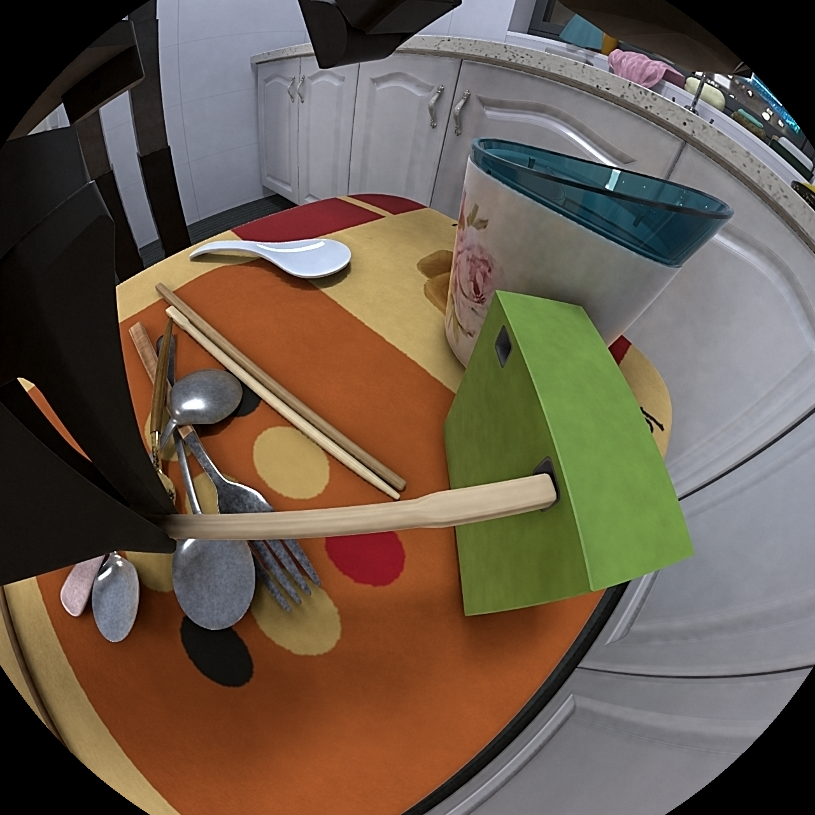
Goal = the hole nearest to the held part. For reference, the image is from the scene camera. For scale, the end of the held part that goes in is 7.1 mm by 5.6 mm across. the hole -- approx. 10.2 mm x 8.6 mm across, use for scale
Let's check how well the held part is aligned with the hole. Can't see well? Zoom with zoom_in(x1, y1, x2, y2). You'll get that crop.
zoom_in(460, 400, 610, 550)
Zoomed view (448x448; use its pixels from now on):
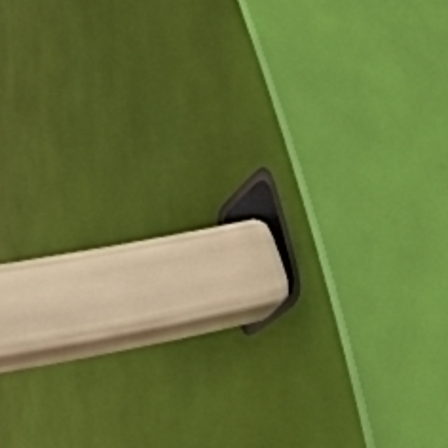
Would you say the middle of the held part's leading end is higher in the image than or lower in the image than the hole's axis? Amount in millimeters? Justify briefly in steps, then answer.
Leading end at (271, 267), hole at (256, 252)
Gap along the axis ≈ 0.8 mm
Pushed straight in, it lands at (279, 266)
Its miss has a component of 15.8 px toward the bottom of the picture
Scale that way ≈ 12.57 px/mm
Offset = 15.8 / 12.57 = 1.3 mm
Answer: Lower, 1.3 mm
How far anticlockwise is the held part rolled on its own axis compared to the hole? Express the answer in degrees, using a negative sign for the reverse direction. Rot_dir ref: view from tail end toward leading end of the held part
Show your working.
Across its leading end, its midline runs from (257, 227) to (285, 309)
Matched to the hole, that would run from (257, 226) to (284, 309)
So it's rolled about 1° anticlockwise
Answer: 1
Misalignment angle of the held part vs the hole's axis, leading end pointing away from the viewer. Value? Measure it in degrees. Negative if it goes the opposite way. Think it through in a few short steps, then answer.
If it were straight, the held part would be seen about 57° from end-on
It's seen about 64° from end-on
Its tail end leans 64 - 57 = 7° away from the viewer, so its leading end points toward the viewer
Answer: -7
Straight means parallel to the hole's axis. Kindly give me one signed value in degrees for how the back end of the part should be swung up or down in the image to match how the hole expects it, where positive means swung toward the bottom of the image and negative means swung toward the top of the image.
-7°
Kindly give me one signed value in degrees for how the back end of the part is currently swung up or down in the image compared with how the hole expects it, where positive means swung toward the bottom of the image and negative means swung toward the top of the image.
+7°
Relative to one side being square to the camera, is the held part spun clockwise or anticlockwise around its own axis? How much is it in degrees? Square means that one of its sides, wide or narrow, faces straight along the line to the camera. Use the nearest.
Anticlockwise, 19°
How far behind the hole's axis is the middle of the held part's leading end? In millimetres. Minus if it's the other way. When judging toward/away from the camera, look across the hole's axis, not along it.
-3.3
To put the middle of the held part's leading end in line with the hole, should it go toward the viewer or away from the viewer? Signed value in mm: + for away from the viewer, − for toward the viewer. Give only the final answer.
3.3
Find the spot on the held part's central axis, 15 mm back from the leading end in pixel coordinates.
(90, 304)
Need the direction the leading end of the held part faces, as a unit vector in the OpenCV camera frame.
[0.99, -0.11, 0.06]
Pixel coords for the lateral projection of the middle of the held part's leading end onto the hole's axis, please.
(248, 253)
